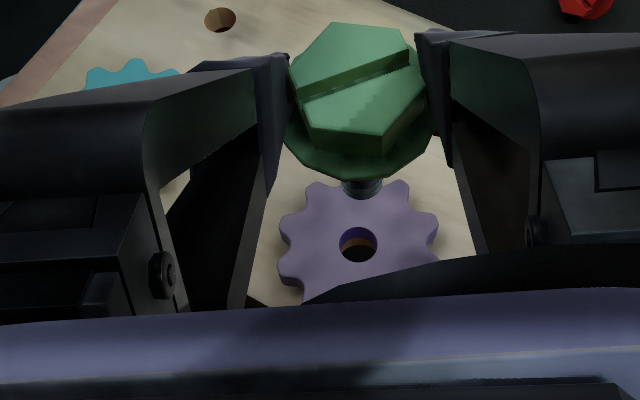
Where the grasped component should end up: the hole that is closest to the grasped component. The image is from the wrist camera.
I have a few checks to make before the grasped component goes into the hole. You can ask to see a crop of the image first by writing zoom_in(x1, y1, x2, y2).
zoom_in(200, 20, 480, 300)
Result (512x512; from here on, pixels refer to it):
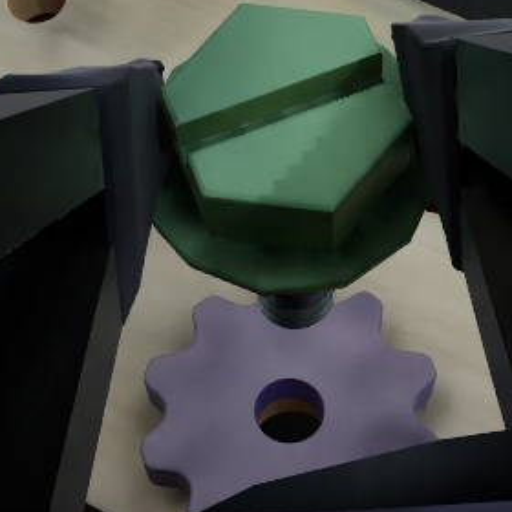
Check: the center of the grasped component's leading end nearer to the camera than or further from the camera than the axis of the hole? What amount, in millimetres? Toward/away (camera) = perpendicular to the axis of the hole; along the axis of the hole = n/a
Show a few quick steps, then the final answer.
Leading end at (293,296), hole at (289,410)
Gap along the axis ≈ 34.8 mm
Pushed straight in, it lands at (294,388)
Its miss has a component of 22.1 px further from the camera
Scale that way ≈ 5.35 px/mm
Offset = 22.1 / 5.35 = 4.1 mm
=> further, 4.1 mm
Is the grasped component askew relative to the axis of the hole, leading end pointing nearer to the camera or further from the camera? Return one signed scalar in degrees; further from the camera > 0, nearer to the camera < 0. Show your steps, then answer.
If it were straight, the grasped component would be seen about 27° from end-on
It's seen about 21° from end-on
Its top leans 27 - 21 = 6° nearer to the camera, so its leading end points further from the camera
=> 6
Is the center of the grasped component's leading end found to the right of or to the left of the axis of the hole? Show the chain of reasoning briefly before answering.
Leading end at (293,296), hole at (289,410)
Gap along the axis ≈ 34.8 mm
Pushed straight in, it lands at (294,388)
Its miss has a component of 5.4 px to the right
Scale that way ≈ 5.8 px/mm
Offset = 5.4 / 5.8 = 0.9 mm
=> right
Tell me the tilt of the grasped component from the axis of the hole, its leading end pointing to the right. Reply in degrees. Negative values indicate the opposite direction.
1
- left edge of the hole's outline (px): (254,410)
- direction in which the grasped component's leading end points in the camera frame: [0.08, 0.33, 0.94]
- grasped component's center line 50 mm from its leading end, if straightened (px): (290,96)
